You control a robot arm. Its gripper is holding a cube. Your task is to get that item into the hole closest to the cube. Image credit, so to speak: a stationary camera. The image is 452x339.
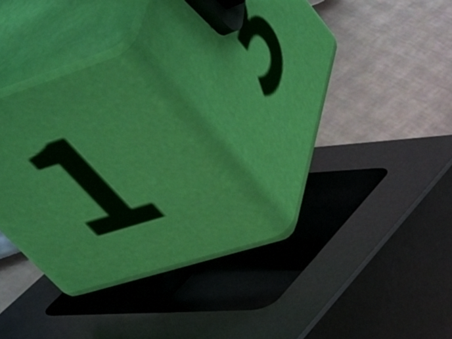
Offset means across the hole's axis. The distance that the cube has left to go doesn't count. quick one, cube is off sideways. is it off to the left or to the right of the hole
to the right

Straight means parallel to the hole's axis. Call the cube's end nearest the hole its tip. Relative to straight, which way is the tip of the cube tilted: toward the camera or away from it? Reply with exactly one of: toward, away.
away

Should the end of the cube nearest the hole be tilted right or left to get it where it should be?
left

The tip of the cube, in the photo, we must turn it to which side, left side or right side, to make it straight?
left

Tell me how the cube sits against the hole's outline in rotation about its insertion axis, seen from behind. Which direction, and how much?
Counterclockwise, 8.5 degrees

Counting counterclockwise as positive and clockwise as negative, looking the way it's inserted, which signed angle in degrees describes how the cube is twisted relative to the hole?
8.5°

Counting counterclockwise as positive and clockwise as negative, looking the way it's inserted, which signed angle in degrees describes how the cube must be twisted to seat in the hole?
-8.5°
